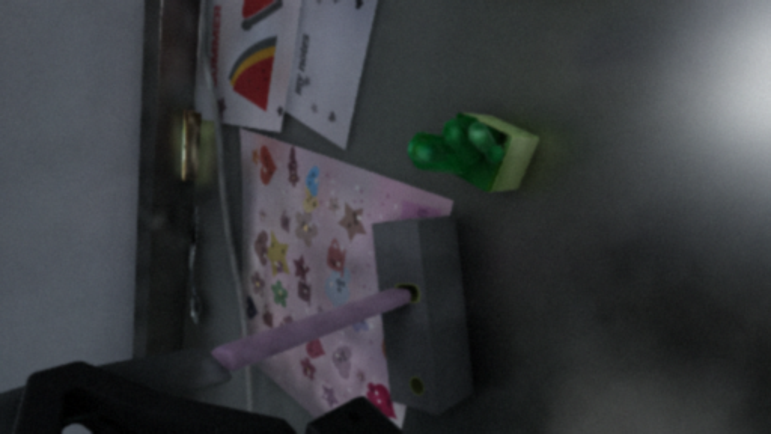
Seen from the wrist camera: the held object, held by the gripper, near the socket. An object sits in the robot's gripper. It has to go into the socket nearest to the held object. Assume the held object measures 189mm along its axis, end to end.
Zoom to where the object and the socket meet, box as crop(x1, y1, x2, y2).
crop(270, 210, 430, 370)
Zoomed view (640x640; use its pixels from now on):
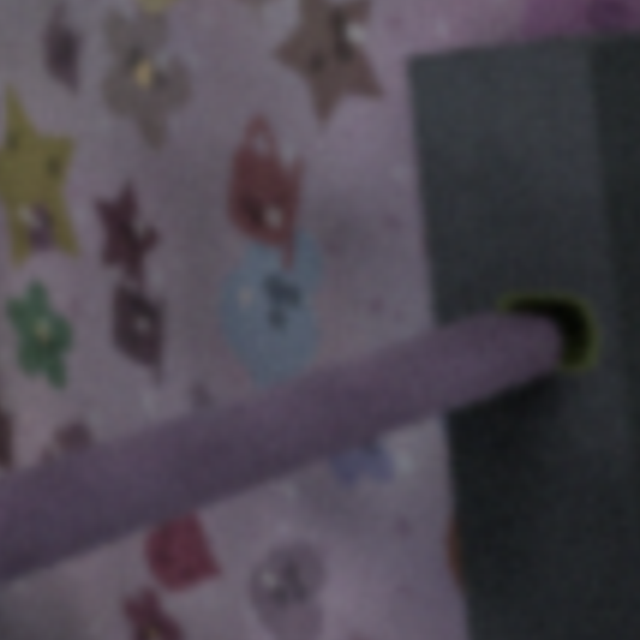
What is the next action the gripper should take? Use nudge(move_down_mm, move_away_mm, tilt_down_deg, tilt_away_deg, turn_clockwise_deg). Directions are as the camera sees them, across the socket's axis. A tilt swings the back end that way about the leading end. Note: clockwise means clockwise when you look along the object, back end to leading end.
nudge(-0.1, -1.9, -1, 5, 0)
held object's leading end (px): (526, 338)
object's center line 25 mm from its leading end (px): (404, 381)
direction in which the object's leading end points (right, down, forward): [0.63, -0.09, 0.77]
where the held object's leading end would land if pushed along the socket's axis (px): (536, 335)
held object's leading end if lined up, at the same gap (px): (536, 334)
